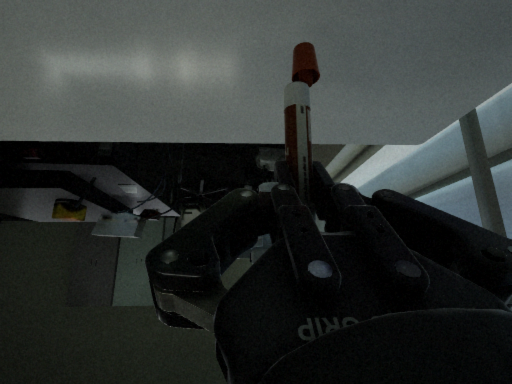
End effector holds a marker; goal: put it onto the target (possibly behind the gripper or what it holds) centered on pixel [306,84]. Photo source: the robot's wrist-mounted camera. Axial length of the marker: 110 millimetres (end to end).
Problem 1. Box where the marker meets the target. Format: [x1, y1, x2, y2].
[260, 50, 360, 150]
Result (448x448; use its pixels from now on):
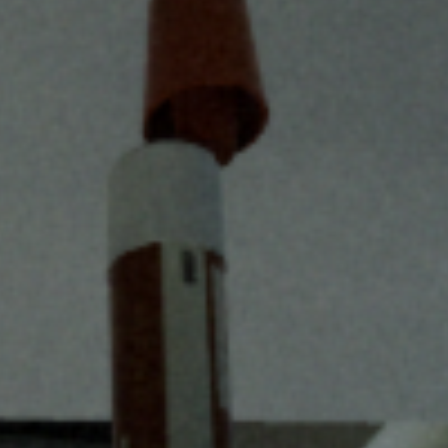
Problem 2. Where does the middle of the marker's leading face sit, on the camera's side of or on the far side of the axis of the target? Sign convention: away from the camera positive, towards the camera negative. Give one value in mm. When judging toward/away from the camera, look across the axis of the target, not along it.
0.1
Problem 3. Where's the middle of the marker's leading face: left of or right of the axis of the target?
left
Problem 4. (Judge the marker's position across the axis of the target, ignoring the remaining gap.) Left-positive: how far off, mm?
6.8 mm
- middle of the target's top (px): (207, 156)
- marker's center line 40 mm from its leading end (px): (170, 418)
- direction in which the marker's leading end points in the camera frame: [0.01, -0.96, 0.26]
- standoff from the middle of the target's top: 2.4 mm
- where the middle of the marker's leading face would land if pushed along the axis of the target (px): (161, 163)
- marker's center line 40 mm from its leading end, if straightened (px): (176, 418)
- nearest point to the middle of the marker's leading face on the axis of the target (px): (207, 170)
